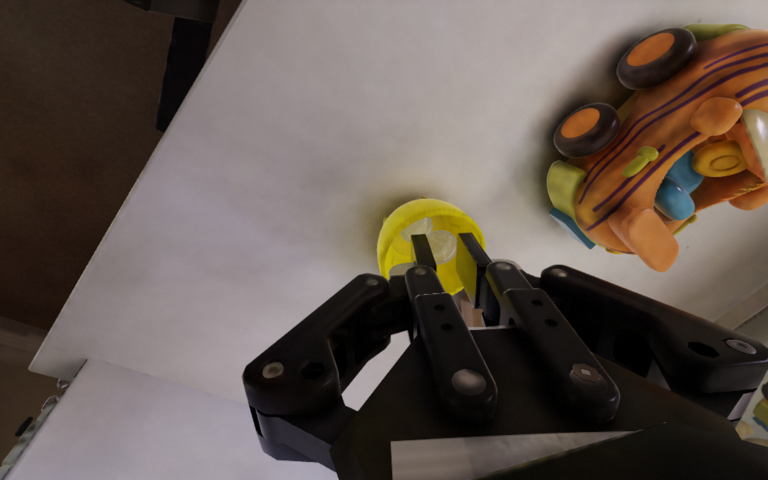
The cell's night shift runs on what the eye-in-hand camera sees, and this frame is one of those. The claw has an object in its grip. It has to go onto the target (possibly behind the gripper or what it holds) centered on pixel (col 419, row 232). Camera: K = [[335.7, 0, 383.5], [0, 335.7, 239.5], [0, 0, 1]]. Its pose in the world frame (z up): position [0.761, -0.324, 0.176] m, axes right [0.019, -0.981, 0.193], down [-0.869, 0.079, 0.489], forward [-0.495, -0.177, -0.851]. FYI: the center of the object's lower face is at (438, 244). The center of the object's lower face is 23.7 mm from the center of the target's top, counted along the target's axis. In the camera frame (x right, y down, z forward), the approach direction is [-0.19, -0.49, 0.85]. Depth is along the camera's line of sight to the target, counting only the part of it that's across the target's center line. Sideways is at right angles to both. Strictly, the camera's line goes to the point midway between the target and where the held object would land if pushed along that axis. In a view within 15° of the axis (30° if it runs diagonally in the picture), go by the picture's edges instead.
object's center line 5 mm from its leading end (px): (439, 250)
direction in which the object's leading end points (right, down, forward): [-0.04, -0.56, 0.83]
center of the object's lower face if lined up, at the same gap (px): (431, 253)
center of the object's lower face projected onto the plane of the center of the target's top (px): (424, 224)
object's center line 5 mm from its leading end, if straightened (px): (441, 249)

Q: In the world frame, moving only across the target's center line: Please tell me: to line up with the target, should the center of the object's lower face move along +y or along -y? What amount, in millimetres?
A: +y, 3.0 mm

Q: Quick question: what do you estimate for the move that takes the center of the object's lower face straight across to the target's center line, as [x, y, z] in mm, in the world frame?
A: [-4.8, 3.0, 0.0]

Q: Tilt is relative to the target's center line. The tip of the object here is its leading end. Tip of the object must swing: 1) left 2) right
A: 1

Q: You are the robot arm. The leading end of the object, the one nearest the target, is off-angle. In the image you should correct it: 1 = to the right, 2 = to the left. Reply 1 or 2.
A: 2

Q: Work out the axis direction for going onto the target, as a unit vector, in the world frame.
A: [0.00, 0.00, -1.00]

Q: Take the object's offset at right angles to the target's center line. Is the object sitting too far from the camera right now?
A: No

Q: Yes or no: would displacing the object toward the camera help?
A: No

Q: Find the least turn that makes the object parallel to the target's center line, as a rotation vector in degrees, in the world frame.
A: [9, 4, 0]
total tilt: 10 deg
